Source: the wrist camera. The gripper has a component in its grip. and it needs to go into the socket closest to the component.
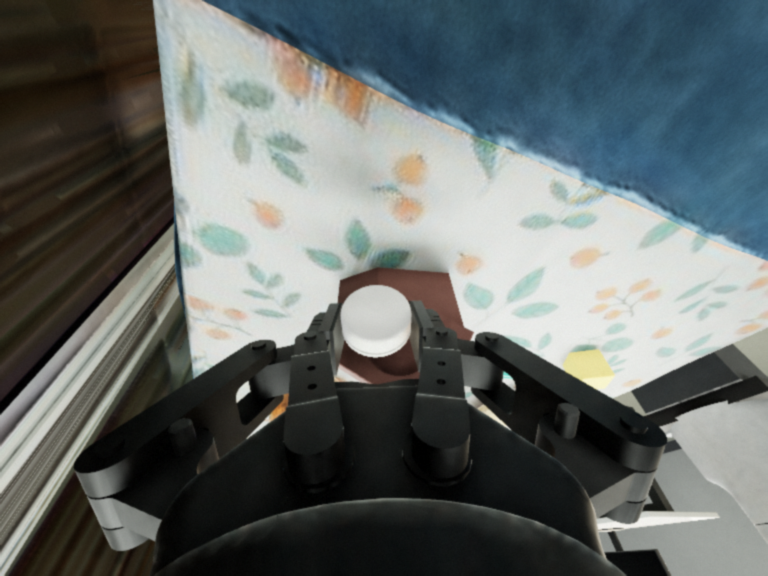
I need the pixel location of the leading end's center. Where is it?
[376, 325]
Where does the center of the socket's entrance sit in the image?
[398, 341]
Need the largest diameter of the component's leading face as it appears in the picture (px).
69
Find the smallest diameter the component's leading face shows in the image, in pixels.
59
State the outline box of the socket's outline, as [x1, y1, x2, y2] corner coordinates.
[365, 310, 433, 375]
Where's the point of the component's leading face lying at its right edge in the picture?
[411, 325]
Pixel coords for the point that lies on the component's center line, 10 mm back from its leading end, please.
[376, 315]
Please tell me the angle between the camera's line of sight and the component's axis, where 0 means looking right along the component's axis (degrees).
31.9
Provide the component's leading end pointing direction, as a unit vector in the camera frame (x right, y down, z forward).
[0.01, 0.63, 0.77]
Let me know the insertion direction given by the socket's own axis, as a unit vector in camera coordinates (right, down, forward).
[0.02, 0.50, 0.87]
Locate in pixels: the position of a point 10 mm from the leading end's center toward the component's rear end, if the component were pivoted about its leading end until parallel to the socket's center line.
[375, 318]
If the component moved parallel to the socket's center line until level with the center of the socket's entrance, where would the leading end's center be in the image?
[378, 343]
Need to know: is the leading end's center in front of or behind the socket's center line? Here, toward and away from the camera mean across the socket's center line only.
in front
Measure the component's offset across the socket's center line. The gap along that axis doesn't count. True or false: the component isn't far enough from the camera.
True
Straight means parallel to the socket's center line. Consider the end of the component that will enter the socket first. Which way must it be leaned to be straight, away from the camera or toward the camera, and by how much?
Away from the camera, 9.5°
